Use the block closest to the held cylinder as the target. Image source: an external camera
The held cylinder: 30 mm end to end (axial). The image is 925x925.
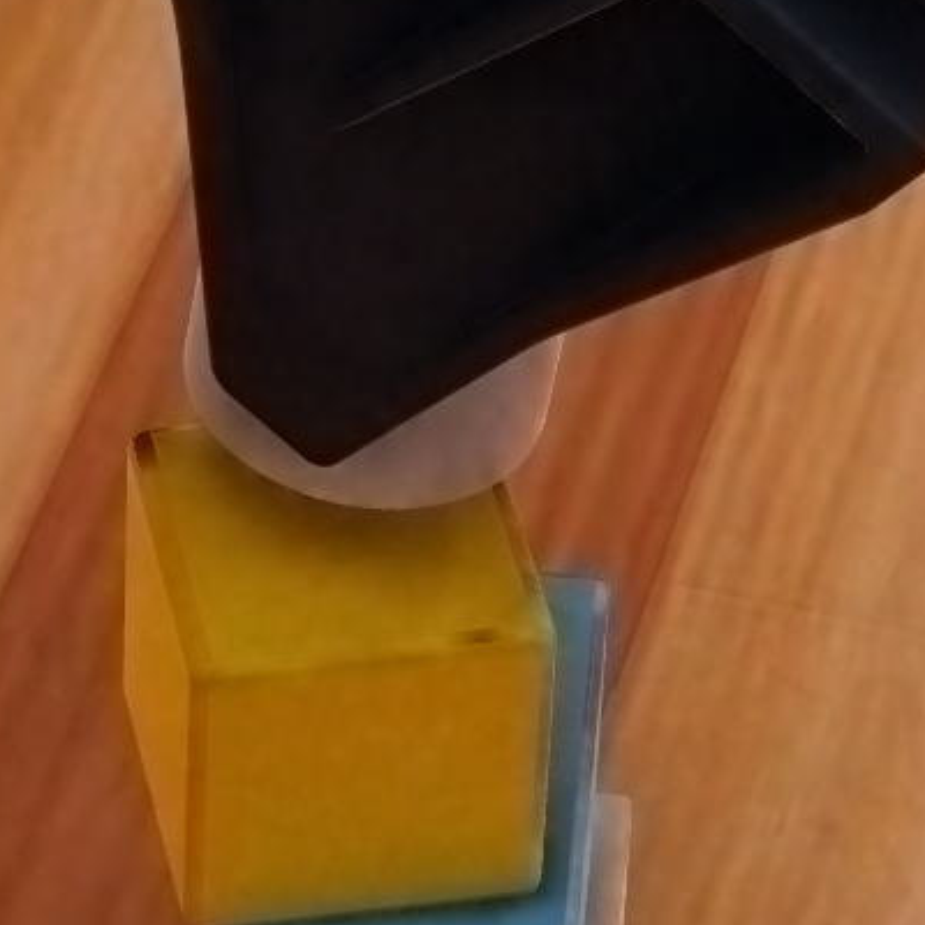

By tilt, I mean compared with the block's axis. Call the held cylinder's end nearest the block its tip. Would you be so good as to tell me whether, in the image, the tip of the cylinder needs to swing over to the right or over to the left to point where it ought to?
It needs to swing 6° over to the right.
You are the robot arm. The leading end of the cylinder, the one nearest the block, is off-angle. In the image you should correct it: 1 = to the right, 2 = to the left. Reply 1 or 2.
1
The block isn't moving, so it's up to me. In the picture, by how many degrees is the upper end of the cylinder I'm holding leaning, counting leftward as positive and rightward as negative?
-6°
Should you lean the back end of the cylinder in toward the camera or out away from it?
away
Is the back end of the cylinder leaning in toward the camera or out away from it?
toward
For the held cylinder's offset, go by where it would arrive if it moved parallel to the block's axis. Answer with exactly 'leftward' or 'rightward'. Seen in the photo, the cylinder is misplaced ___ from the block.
rightward
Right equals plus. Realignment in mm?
-1.4 mm
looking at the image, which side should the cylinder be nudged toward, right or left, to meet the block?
left
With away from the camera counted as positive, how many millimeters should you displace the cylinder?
-5.7 mm
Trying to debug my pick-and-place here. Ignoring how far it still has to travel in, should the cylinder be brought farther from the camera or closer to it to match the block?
Closer
